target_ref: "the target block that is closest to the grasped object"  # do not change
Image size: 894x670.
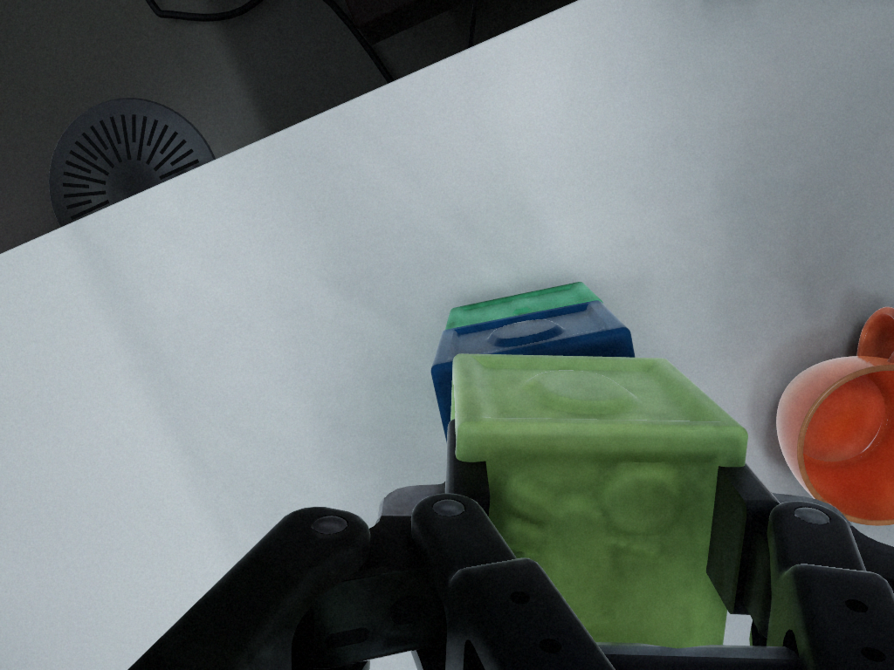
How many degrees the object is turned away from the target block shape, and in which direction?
14° clockwise

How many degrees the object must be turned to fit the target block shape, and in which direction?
14° counterclockwise

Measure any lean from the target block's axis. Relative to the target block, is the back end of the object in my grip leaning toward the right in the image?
Yes

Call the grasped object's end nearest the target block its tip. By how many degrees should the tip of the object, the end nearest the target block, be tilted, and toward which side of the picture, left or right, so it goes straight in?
3° to the right

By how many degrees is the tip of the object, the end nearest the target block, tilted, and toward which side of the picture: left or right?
3° to the left

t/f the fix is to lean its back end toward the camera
true

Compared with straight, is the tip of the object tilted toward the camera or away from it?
The tip is tilted 3° toward the camera.

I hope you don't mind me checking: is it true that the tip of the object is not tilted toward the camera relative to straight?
No

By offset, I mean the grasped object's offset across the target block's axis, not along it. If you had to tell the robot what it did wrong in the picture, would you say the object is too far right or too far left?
I'd say it's too far right.

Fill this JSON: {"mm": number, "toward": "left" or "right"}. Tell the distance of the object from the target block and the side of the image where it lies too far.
{"mm": 0.8, "toward": "right"}
